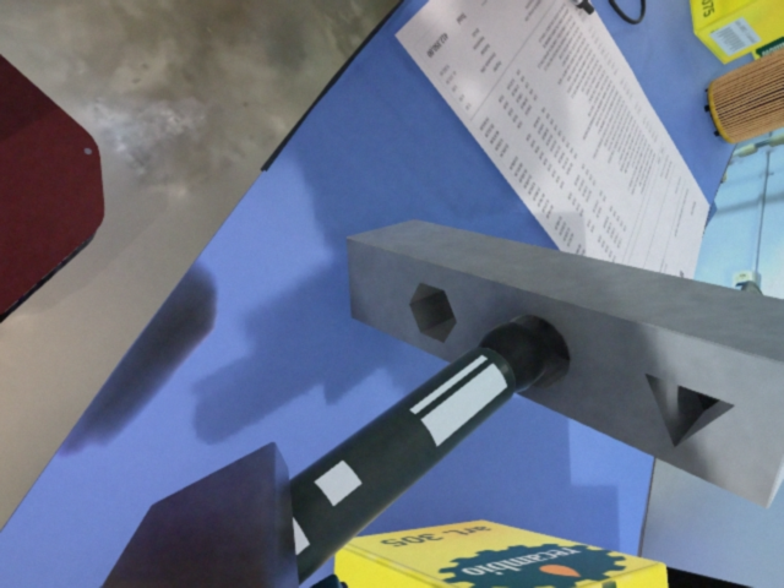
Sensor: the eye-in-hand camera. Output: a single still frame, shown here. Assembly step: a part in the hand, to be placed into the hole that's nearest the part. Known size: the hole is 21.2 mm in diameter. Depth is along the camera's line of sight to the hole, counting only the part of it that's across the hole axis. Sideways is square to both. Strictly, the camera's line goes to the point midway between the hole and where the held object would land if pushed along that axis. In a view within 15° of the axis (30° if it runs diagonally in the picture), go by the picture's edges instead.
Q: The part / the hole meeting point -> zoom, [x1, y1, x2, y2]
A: [340, 230, 650, 540]
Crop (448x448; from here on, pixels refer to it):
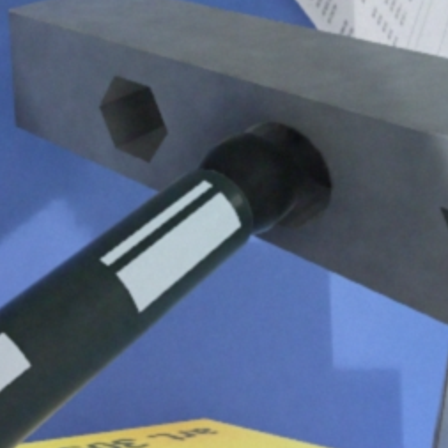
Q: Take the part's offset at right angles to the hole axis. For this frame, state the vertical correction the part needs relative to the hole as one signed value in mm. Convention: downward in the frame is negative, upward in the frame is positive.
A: -2 mm
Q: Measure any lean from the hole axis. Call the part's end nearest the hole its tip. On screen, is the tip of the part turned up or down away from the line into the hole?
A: up
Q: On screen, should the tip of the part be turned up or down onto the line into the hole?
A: down
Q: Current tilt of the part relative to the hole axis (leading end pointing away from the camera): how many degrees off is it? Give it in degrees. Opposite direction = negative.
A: -5
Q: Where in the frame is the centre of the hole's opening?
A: (279, 175)
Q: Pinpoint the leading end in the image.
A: (262, 170)
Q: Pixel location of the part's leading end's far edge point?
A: (237, 185)
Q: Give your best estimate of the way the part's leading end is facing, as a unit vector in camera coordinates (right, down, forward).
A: [0.71, -0.39, 0.58]
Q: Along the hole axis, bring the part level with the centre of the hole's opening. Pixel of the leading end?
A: (272, 164)
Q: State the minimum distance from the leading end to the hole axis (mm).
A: 2
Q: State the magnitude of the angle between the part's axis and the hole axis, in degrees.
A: 7
